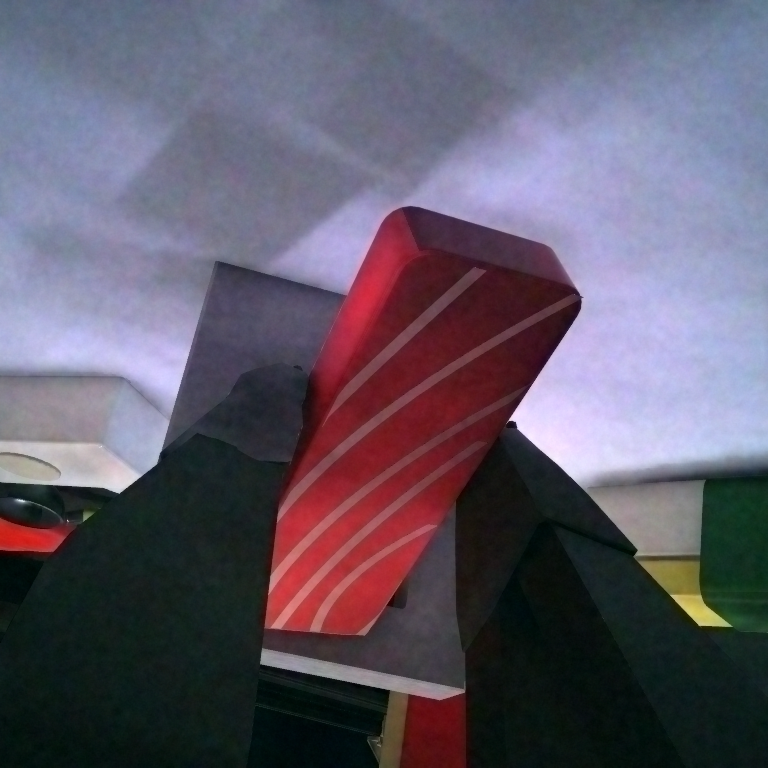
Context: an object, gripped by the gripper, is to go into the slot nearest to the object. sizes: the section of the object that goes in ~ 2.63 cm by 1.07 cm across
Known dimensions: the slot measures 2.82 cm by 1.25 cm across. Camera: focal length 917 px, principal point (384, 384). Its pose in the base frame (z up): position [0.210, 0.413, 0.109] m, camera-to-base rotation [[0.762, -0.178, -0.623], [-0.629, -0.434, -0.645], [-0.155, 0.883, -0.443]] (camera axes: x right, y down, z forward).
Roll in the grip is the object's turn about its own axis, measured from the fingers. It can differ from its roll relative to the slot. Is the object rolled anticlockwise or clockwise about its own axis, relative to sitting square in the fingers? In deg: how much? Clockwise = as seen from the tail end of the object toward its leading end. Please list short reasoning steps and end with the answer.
Across its leading end, its midline runs from (220, 599) to (358, 612)
Square in the fingers, that would run from (221, 587) to (359, 623)
So it's rolled about 11° anticlockwise
=> anticlockwise, 11°
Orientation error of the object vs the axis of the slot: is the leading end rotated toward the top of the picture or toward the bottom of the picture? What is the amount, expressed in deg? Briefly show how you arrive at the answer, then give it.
Leading end at (291, 605)
50 mm back along its center line: (412, 392)
If it were straight, that would be at (356, 530)
The difference has a component of 158.6 px toward the top of the picture
At about 7.18 px/mm, that's 158.6 / 7.18 = 22.1 mm
Its tail end leans asin(22.1 / 50) = 26° that way, so its leading end points toward the bottom of the picture
=> down, 26°
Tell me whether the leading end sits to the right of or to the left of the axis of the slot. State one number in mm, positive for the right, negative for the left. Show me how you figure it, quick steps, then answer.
Leading end at (291, 605), slot at (338, 560)
Gap along the axis ≈ 9.3 mm
Pushed straight in, it lands at (283, 615)
Its miss has a component of 52.8 px to the left
Scale that way ≈ 5.4 px/mm
Offset = 52.8 / 5.4 = 9.8 mm
=> -9.8
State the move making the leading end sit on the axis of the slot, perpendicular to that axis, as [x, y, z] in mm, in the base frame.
[4.7, -6.5, -11.9]
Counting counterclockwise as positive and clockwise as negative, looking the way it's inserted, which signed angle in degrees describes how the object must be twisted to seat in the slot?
-12°
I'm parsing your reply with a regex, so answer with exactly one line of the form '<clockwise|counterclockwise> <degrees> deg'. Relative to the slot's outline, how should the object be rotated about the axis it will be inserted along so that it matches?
clockwise 12 deg
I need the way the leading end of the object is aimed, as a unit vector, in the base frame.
[-0.78, -0.43, 0.47]
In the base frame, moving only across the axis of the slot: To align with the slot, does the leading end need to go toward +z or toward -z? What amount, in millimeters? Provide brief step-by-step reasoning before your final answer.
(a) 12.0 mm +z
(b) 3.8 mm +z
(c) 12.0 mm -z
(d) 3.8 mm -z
Move to the right ≈ 9.8 mm, along [0.58, -0.80, -0.16]
Move toward the bottom of the picture ≈ -10.5 mm, along [0.09, -0.13, 0.99]
z: 9.8 × -0.16 + -10.5 × 0.99 = -12.0 mm
=> c
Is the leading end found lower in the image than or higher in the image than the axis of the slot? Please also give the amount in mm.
lower, 10.5 mm
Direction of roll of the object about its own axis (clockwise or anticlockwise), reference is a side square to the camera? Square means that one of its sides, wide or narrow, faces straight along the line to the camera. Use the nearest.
anticlockwise
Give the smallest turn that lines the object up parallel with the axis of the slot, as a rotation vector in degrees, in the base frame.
[16, -23, 7]
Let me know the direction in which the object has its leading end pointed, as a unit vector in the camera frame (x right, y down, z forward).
[-0.40, 0.73, 0.55]
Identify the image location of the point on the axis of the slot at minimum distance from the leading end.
(348, 548)
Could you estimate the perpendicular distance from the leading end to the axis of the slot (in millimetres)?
14.3 mm
